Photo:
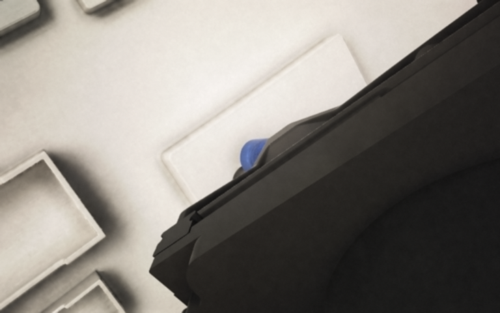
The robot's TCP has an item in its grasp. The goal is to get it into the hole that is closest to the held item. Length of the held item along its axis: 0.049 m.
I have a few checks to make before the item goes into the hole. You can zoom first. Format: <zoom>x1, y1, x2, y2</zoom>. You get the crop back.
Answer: <zoom>190, 80, 350, 240</zoom>
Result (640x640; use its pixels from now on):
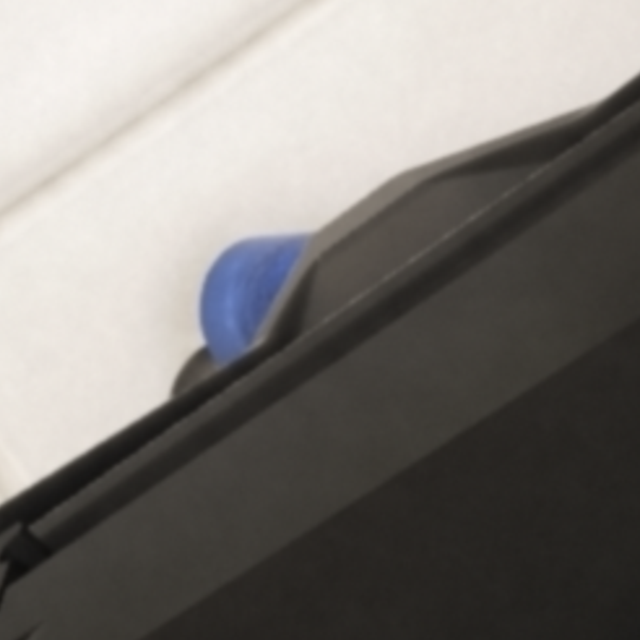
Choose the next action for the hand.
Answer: Move the item 11 mm toward the bottom of the picture and 3 mm further from the camera. Then slide it straight in.
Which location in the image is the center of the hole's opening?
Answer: [237, 410]
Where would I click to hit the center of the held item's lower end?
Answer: [262, 311]
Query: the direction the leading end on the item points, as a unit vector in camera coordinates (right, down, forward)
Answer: [-0.42, 0.01, 0.91]
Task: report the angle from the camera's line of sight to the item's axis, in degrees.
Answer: 26°
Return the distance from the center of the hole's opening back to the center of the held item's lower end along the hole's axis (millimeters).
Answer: 10 mm
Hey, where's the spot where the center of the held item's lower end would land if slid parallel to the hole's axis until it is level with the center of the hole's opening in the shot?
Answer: [224, 309]
